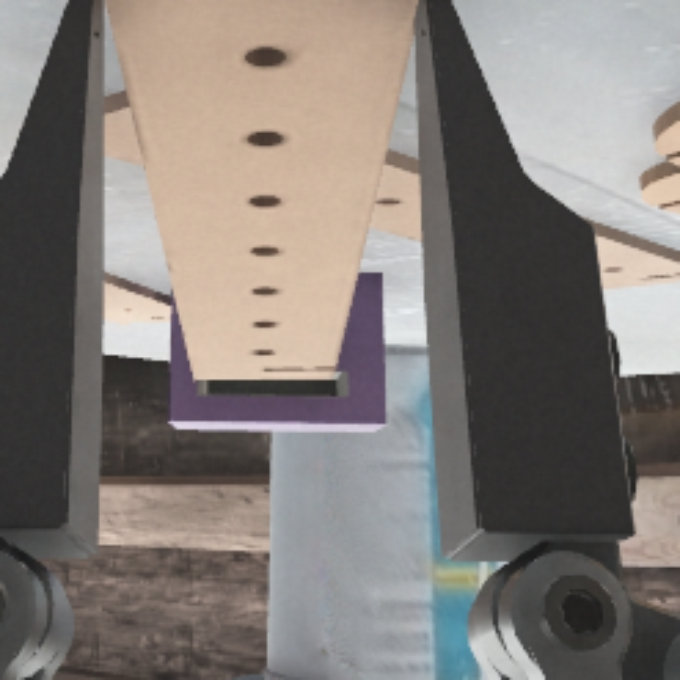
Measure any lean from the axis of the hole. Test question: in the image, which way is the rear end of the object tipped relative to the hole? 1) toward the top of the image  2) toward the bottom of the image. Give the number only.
1
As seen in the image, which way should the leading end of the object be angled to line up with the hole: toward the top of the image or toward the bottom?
top
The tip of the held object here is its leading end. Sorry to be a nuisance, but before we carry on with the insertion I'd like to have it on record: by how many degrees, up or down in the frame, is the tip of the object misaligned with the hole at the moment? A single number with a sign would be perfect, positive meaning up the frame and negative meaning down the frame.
-7°
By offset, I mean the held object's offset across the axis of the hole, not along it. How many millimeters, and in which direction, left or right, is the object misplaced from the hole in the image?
2.4 mm, left
